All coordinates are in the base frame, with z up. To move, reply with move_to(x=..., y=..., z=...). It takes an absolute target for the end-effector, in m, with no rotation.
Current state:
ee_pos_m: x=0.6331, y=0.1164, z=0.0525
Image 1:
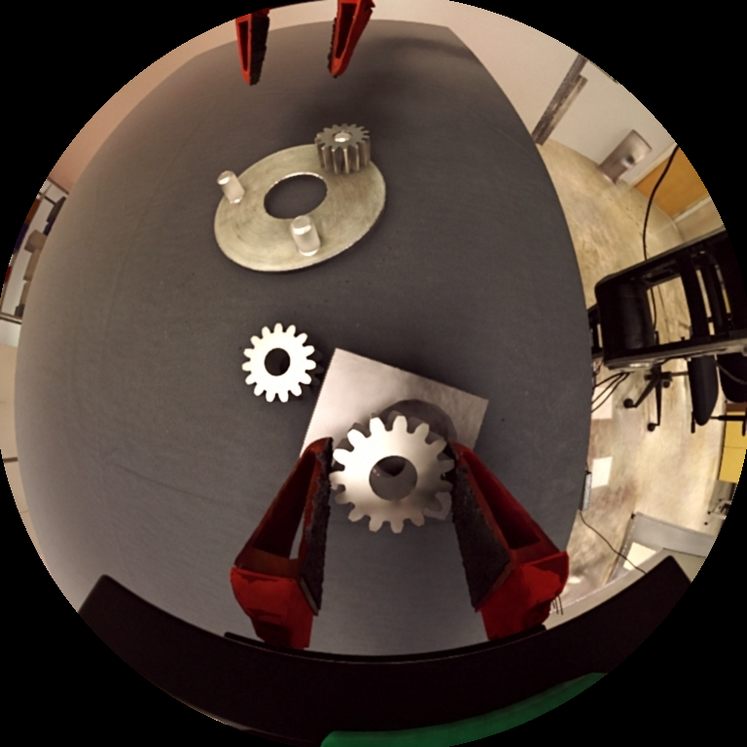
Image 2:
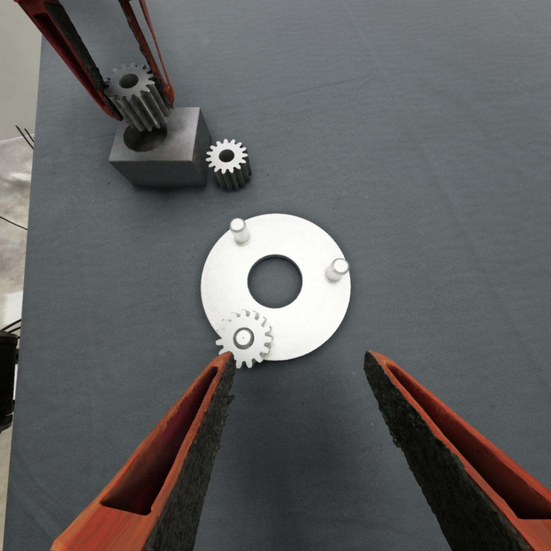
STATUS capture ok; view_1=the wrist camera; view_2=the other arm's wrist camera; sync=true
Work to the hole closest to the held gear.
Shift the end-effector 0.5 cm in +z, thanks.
move_to(x=0.6331, y=0.1164, z=0.0575)
